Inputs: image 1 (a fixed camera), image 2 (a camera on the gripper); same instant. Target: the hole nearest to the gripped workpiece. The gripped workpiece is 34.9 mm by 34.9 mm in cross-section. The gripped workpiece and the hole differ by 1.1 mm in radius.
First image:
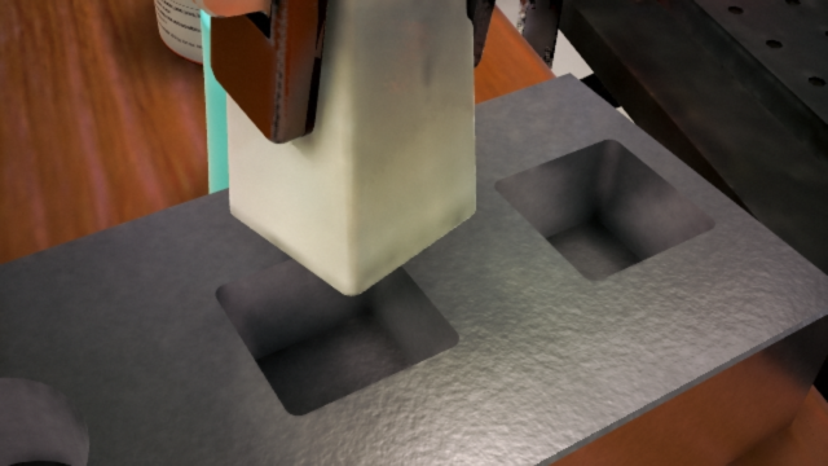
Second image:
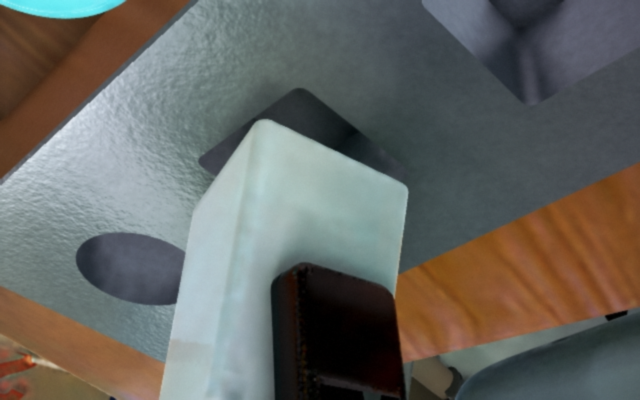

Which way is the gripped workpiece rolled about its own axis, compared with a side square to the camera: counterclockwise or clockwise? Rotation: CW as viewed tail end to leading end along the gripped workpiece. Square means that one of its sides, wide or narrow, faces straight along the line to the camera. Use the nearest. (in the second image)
clockwise
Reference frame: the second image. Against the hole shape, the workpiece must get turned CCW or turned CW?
CW
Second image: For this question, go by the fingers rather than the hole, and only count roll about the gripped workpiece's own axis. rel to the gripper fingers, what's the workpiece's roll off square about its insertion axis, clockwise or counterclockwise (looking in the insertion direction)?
counterclockwise
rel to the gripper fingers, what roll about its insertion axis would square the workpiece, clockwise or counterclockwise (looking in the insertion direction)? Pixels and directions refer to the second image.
clockwise
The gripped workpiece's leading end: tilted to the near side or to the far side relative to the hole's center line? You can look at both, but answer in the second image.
far side
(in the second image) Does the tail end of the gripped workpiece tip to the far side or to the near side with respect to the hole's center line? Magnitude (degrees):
near side, 2 degrees
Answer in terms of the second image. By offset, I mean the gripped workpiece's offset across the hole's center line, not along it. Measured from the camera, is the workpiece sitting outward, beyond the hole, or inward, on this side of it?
Inward
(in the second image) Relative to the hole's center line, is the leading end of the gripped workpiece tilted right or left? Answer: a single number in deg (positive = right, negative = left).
1
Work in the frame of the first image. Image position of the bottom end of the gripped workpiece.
(353, 213)
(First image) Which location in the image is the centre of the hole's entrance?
(335, 315)
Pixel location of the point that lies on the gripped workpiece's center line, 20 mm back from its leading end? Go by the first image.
(351, 127)
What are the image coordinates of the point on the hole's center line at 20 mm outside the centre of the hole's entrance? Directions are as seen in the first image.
(333, 241)
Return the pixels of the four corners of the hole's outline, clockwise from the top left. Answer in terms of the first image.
(211, 289), (370, 228), (464, 341), (292, 420)
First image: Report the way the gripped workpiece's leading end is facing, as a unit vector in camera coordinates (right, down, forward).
[-0.02, 0.76, 0.65]
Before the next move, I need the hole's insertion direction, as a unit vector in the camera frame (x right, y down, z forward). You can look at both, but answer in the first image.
[-0.04, 0.73, 0.68]
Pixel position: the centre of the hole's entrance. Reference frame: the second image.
(302, 167)
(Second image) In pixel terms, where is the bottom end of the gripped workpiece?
(297, 198)
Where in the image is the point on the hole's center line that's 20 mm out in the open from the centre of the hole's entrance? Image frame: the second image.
(294, 234)
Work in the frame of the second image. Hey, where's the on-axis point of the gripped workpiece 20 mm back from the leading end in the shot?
(285, 274)
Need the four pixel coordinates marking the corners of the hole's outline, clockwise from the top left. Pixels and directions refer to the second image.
(193, 161), (299, 83), (413, 173), (304, 234)
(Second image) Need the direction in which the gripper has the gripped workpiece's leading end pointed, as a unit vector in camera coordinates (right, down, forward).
[0.10, -0.74, 0.66]
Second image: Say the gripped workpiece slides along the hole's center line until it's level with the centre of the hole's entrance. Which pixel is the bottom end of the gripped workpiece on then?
(305, 136)
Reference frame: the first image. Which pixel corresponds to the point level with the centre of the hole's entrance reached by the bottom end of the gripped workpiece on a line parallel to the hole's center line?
(354, 279)
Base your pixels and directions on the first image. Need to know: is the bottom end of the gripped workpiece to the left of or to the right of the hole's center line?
right
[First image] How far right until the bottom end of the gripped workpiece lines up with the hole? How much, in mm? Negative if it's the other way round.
-4
